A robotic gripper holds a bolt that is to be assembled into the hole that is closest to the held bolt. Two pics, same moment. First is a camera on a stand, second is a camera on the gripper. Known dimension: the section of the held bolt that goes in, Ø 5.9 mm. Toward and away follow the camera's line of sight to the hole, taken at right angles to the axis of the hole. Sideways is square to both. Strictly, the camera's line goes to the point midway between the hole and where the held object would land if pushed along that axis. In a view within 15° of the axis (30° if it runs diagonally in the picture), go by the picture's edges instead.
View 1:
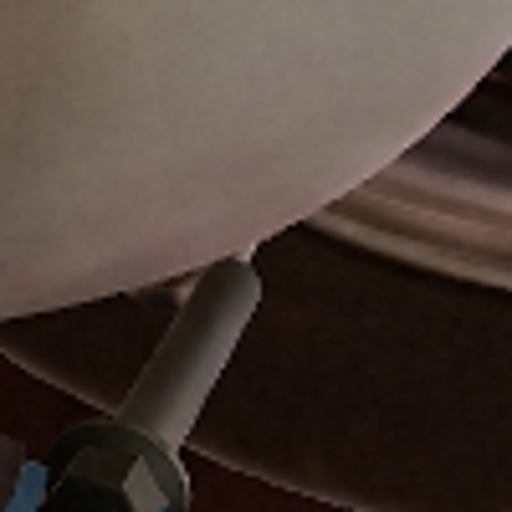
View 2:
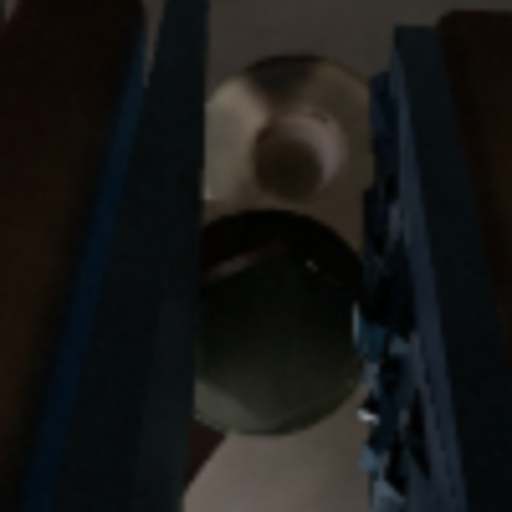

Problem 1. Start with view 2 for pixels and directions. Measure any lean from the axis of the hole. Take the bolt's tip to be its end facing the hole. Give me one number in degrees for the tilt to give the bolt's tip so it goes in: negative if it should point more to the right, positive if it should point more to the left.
-5°
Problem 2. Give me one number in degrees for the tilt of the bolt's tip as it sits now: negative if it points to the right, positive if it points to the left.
+5°
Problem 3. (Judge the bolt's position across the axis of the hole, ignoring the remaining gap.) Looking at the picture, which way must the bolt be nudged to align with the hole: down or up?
Up
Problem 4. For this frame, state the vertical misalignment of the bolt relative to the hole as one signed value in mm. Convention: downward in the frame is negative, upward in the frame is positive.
-6.5 mm
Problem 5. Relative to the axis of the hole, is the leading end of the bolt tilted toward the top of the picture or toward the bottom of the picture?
up
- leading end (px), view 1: (233,282)
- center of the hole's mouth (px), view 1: (168,261)
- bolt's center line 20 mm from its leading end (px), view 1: (171,389)
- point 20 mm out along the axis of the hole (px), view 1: (107,393)
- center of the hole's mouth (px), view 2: (296,154)
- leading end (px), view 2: (207,240)
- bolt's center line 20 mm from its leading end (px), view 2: (236,282)
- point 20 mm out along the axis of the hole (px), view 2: (309,129)
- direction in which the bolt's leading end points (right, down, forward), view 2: [-0.15, -0.10, 0.98]
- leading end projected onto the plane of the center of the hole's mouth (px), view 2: (207,243)
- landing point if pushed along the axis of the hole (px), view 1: (247,245)
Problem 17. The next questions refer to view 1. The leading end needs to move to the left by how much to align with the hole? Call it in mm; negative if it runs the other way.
+6.8
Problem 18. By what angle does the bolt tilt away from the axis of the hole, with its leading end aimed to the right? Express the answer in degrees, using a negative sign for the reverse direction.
+5
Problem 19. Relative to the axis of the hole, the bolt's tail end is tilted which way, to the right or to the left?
left
